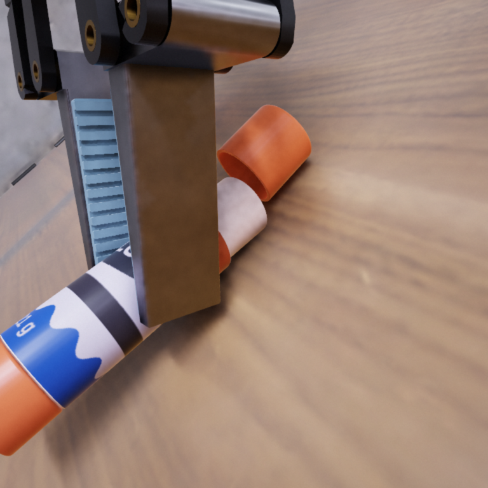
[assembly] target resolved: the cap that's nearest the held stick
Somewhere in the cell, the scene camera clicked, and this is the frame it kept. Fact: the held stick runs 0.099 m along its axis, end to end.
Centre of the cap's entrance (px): [242, 176]
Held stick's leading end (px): [242, 204]
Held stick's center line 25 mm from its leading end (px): [192, 245]
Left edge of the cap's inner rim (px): [219, 154]
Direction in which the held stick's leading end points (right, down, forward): [0.67, -0.58, 0.45]
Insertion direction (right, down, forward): [0.66, -0.73, 0.18]
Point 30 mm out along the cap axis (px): [186, 235]
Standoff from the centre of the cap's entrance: 8.3 mm
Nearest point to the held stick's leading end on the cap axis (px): [227, 192]
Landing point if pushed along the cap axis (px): [258, 188]
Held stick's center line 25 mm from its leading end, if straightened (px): [195, 255]
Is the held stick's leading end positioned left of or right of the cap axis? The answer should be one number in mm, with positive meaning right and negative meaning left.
7.0
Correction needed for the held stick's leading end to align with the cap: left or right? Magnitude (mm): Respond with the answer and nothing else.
7.0 mm left
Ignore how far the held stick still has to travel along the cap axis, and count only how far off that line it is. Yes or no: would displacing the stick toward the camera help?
No
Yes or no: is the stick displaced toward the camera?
Yes
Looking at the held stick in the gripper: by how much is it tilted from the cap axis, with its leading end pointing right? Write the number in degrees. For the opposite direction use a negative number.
8
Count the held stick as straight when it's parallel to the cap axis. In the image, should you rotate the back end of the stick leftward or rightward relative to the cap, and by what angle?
Rightward, 8°
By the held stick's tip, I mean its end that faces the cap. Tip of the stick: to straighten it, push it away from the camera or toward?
Toward
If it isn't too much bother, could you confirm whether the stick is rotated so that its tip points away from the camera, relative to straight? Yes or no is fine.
Yes
